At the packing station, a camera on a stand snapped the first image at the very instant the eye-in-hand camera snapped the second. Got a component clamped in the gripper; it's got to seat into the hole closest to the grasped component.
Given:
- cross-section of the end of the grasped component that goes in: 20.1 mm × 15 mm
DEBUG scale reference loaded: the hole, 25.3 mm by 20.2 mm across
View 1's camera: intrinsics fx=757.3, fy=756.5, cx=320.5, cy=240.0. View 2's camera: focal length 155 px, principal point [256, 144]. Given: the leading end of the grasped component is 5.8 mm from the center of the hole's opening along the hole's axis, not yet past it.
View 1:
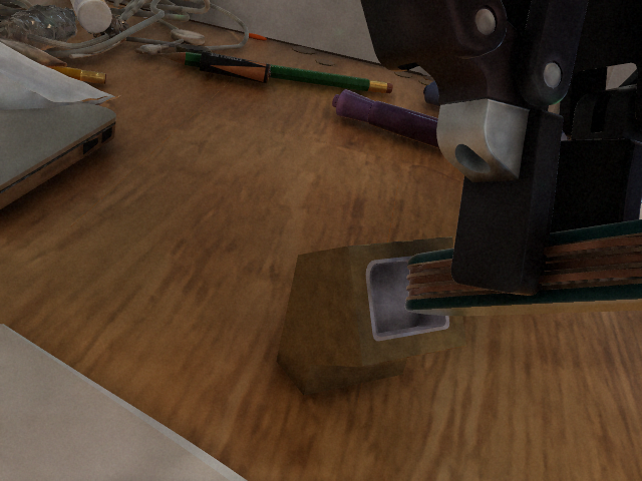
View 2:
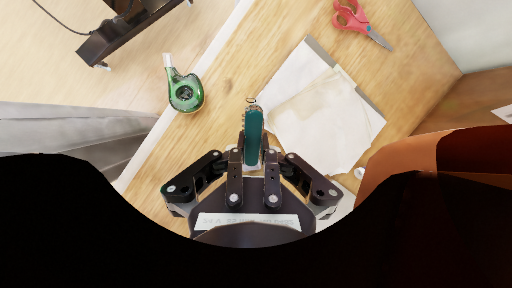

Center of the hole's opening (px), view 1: [408, 295]
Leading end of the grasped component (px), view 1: [420, 287]
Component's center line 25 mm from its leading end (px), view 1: [483, 281]
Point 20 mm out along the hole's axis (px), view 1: [456, 292]
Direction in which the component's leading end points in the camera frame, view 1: [-0.50, 0.11, 0.86]
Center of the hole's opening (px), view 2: [250, 164]
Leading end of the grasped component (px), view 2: [251, 163]
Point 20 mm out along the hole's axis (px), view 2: [251, 155]
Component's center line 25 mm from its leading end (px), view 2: [251, 151]
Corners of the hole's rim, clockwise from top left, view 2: [241, 160], [257, 158], [260, 168], [243, 171]
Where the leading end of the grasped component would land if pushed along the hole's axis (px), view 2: [251, 165]
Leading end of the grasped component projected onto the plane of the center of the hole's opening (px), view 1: [407, 288]

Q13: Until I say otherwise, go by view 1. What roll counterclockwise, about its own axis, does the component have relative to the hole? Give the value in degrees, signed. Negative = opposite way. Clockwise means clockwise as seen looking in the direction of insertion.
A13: -12

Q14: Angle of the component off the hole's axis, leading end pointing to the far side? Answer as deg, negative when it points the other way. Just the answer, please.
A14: 1
